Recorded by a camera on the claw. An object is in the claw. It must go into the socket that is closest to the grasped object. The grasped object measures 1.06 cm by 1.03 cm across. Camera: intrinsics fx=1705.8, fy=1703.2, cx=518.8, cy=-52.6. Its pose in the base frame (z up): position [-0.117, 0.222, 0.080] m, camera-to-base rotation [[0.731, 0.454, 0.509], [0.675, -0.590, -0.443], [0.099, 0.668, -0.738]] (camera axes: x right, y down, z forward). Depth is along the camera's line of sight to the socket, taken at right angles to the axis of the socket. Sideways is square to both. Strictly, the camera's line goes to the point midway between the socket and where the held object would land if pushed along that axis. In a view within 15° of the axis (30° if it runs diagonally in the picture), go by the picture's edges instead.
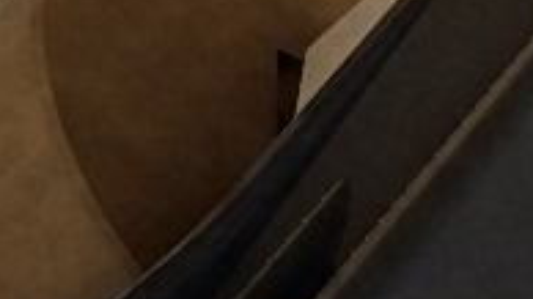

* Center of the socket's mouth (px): x=338, y=136
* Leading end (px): x=351, y=130
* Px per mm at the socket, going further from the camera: 7.8
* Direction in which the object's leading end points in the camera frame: [-0.68, 0.58, 0.43]
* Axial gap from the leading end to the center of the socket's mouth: 2 mm
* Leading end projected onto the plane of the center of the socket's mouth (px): x=332, y=147

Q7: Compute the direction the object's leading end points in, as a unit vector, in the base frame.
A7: [-0.01, -1.00, 0.00]

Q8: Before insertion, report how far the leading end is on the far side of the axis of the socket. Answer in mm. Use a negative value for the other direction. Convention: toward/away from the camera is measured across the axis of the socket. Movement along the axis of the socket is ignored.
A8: -2

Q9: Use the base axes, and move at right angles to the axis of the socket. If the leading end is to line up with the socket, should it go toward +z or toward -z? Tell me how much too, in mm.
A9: -z, 1 mm

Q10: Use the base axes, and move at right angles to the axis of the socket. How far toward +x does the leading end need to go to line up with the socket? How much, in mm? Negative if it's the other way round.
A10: 1

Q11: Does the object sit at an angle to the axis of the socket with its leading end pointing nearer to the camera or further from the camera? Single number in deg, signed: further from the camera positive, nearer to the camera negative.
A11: -1

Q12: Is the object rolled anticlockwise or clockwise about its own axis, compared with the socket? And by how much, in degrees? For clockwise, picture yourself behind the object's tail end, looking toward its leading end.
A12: Clockwise, 8°

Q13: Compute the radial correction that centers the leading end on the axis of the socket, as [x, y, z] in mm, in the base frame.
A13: [0.6, 0.0, -1.4]

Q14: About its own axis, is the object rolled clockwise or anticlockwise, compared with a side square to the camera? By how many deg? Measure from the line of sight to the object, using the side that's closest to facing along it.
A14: Anticlockwise, 28°

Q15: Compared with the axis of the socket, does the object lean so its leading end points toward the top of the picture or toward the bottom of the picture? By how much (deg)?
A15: Up, 1°
